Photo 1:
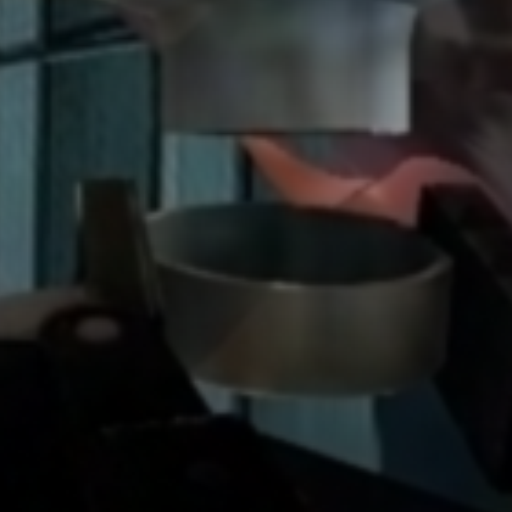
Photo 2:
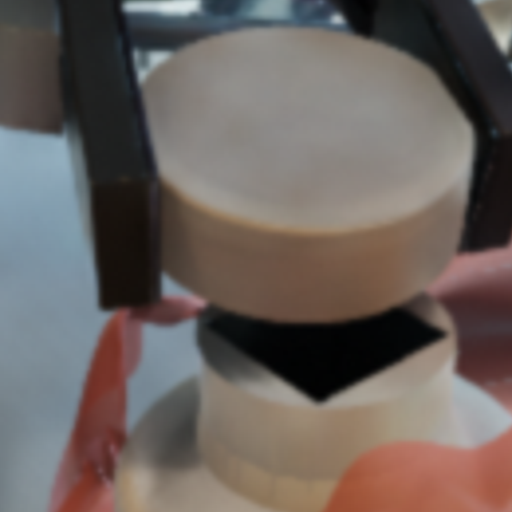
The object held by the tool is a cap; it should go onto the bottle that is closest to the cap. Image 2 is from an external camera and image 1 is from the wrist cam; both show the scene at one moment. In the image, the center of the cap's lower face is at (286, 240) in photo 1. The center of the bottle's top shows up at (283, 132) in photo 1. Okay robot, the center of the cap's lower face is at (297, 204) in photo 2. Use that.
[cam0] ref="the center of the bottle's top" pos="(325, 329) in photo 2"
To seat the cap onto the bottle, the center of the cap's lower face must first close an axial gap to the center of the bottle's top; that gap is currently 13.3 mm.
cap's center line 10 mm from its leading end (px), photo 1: (281, 318)
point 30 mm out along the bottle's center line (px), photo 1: (284, 369)
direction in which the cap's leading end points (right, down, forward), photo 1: [0.02, -0.98, -0.20]
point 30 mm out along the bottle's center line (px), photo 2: (326, 91)
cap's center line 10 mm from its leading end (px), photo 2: (301, 135)
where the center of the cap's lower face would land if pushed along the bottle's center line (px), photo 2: (299, 301)
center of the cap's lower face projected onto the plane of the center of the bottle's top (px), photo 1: (285, 131)

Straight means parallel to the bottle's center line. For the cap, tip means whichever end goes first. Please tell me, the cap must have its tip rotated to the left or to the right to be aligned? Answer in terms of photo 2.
To the right.

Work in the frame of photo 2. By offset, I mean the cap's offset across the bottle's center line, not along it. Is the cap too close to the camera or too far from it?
Too far

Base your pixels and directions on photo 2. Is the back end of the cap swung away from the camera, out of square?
No

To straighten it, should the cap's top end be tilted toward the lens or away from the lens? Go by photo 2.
Away from the lens, 12 degrees.
